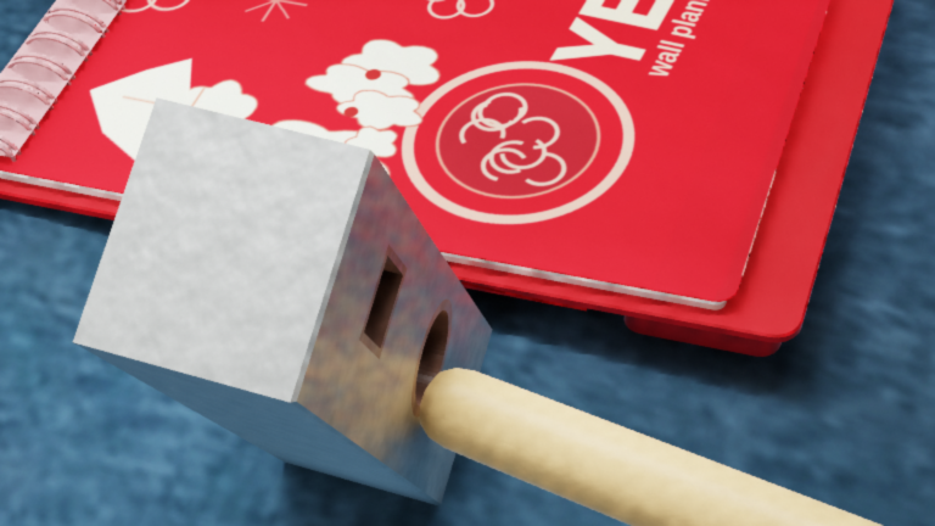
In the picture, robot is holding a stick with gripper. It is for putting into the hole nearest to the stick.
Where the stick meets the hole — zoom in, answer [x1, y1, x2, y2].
[310, 116, 720, 526]
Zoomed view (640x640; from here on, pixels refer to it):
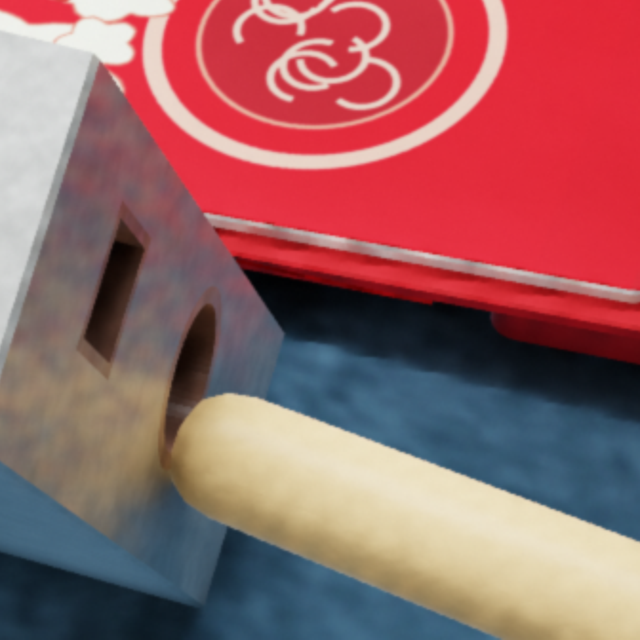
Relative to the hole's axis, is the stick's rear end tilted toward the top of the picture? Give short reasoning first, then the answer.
Leading end at (180, 437)
30 mm back along its center line: (451, 544)
If it were straight, that would be at (464, 513)
The difference has a component of 32.5 px toward the bottom of the picture
At about 10.07 px/mm, that's 32.5 / 10.07 = 3.2 mm
Its rear end leans asin(3.2 / 30) = 6° that way, so its leading end points toward the top of the picture
=> no
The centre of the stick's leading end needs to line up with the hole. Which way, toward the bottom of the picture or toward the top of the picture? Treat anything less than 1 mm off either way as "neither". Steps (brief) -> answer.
Leading end at (180, 437), hole at (190, 377)
Gap along the axis ≈ 0.1 mm
Pushed straight in, it lands at (180, 437)
Its miss has a component of 59.8 px toward the bottom of the picture
Scale that way ≈ 9.84 px/mm
Offset = 59.8 / 9.84 = 6.1 mm
=> up
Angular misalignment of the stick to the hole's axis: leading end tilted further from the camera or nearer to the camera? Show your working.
If it were straight, the stick would be seen about 77° from end-on
It's seen about 74° from end-on
Its rear end leans 77 - 74 = 3° nearer to the camera, so its leading end points further from the camera
=> further
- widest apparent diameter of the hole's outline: 154 px
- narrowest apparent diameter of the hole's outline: 34 px
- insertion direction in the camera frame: [-0.95, -0.24, 0.21]
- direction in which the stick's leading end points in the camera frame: [-0.90, -0.33, 0.29]
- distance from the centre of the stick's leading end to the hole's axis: 6.6 mm
